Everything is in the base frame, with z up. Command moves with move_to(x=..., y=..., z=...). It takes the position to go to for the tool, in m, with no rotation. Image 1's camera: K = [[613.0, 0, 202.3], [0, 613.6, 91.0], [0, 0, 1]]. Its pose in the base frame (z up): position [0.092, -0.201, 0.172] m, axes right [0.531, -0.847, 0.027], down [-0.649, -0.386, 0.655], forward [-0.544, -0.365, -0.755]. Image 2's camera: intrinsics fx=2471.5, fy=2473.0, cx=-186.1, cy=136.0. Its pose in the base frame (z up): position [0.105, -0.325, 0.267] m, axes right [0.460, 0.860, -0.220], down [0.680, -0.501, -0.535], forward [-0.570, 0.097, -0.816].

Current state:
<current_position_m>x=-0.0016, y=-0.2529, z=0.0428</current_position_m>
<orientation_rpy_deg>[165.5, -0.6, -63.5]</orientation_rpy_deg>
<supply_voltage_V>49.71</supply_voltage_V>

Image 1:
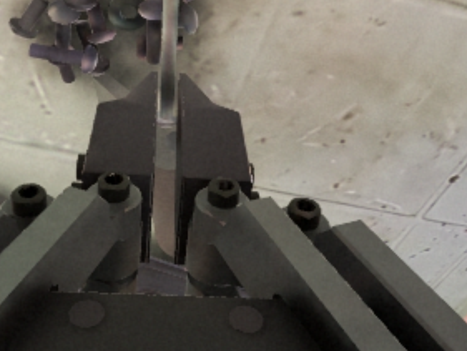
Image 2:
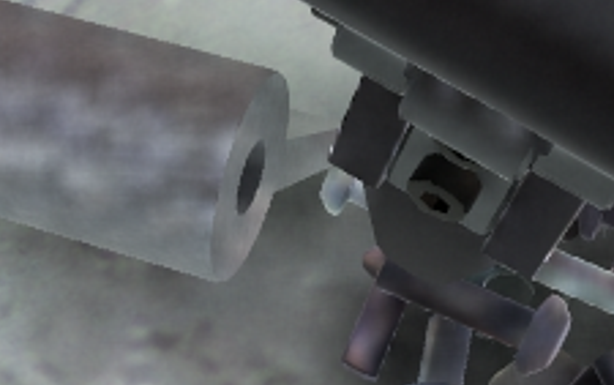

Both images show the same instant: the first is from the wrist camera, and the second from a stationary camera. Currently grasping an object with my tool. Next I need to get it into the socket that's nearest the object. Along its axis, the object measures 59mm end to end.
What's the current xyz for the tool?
x=-0.0016, y=-0.2529, z=0.0428
